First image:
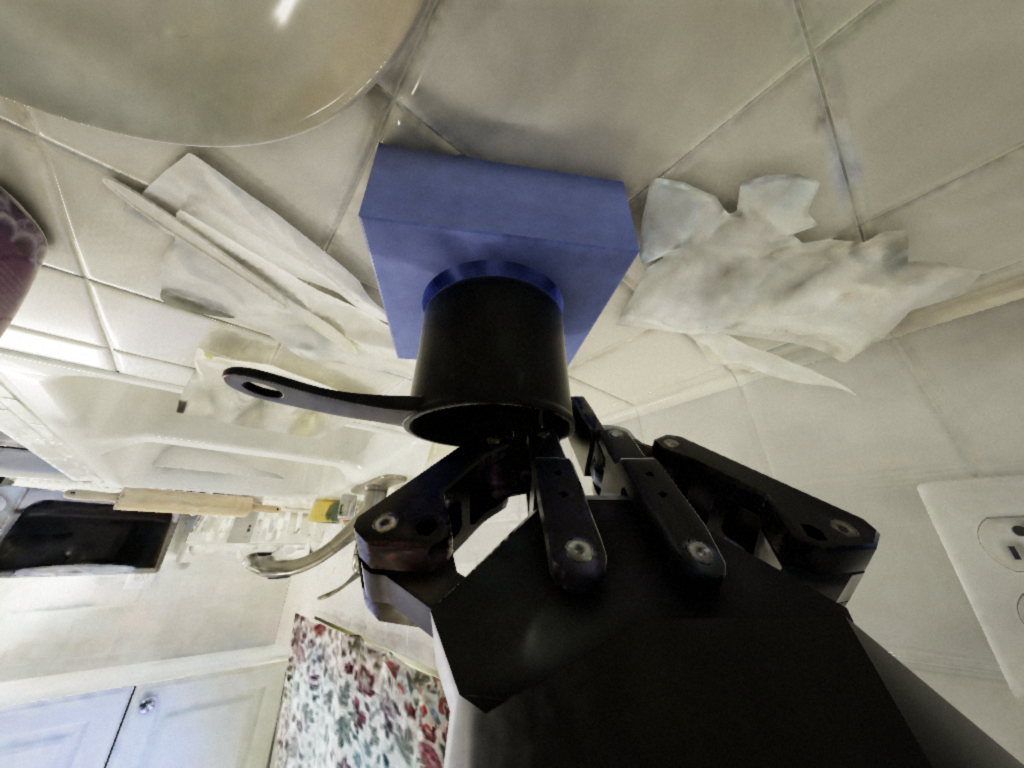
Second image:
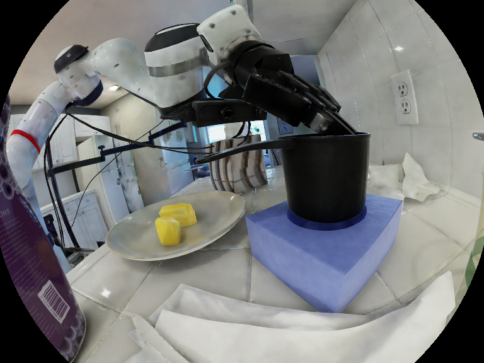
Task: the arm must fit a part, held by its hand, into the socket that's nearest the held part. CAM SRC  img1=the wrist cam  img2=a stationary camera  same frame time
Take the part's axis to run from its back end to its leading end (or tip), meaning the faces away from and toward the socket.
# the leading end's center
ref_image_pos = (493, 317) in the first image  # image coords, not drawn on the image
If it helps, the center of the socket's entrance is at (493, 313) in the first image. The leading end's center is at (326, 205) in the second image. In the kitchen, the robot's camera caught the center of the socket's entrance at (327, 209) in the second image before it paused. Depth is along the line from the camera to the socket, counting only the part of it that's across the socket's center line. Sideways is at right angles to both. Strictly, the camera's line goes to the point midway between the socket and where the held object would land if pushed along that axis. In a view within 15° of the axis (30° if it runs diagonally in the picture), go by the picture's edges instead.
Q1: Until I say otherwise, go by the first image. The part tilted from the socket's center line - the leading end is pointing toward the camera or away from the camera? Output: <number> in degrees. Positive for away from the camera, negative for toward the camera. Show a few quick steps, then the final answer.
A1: If it were straight, the part would be seen about 53° from end-on
It's seen about 55° from end-on
Its back end leans 55 - 53 = 2° away from the camera, so its leading end points toward the camera
=> -2
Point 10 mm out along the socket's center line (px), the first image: (493, 328)
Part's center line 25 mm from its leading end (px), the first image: (493, 359)
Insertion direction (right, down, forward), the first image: [-0.01, -0.90, 0.44]
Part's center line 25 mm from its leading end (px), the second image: (326, 178)
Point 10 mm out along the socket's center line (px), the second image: (327, 198)
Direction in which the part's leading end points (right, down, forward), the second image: [0.14, 0.96, 0.24]
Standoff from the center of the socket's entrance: 3.2 mm
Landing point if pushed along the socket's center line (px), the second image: (326, 209)
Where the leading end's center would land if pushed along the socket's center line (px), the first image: (493, 312)
